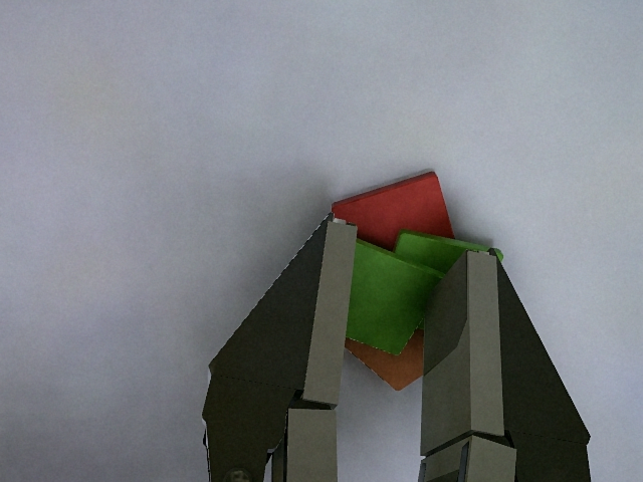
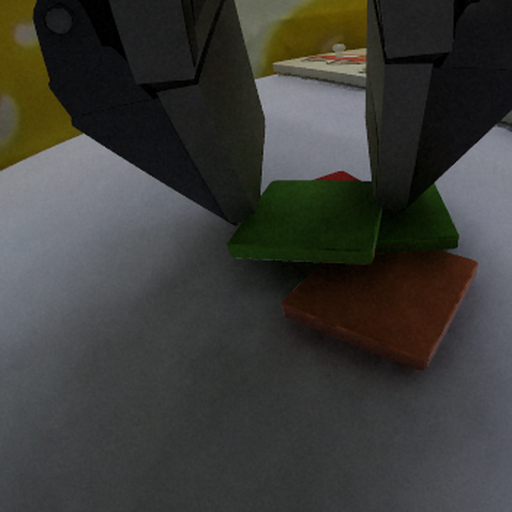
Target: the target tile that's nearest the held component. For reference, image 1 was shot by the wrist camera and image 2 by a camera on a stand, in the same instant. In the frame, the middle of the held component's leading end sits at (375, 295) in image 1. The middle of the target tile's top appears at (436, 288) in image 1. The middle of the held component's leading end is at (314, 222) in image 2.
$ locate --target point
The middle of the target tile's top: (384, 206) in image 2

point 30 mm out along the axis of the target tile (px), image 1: (461, 371)
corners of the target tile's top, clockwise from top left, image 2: (323, 183), (432, 177), (461, 236), (319, 245)
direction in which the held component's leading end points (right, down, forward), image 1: [0.02, -0.48, 0.88]

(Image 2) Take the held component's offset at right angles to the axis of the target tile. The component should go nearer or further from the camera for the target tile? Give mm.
Further, 5.2 mm.

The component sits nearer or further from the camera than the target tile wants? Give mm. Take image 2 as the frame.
Nearer, 5.2 mm.
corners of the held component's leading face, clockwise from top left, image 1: (350, 234), (446, 273), (397, 349), (307, 316)
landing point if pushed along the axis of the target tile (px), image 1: (375, 294)

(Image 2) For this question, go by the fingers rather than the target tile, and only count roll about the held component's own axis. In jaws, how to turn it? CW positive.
-11.4°

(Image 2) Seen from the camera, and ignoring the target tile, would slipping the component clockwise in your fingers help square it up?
No
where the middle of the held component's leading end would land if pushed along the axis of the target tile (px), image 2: (314, 223)
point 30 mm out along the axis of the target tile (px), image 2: (382, 58)

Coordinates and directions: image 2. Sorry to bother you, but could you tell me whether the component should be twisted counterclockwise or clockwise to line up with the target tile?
Counterclockwise
